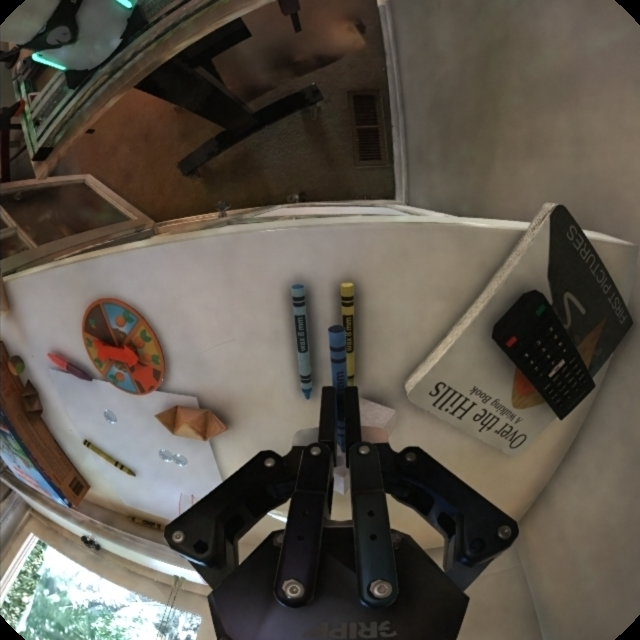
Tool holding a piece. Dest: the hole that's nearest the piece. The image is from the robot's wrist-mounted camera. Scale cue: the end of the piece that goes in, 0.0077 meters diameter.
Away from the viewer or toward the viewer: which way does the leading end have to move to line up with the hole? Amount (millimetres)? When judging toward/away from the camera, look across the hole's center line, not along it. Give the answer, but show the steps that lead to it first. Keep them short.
Leading end at [343, 451], hole at [338, 460]
Gap along the axis ≈ 3.7 mm
Pushed straight in, it lands at [343, 455]
Its miss has a component of 5.1 px away from the viewer
Scale that way ≈ 1.19 px/mm
Offset = 5.1 / 1.19 = 4.3 mm
Final answer: Toward, 4.3 mm
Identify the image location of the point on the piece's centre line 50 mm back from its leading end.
[340, 390]
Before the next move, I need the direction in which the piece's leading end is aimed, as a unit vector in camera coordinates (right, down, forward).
[0.08, 0.91, 0.41]
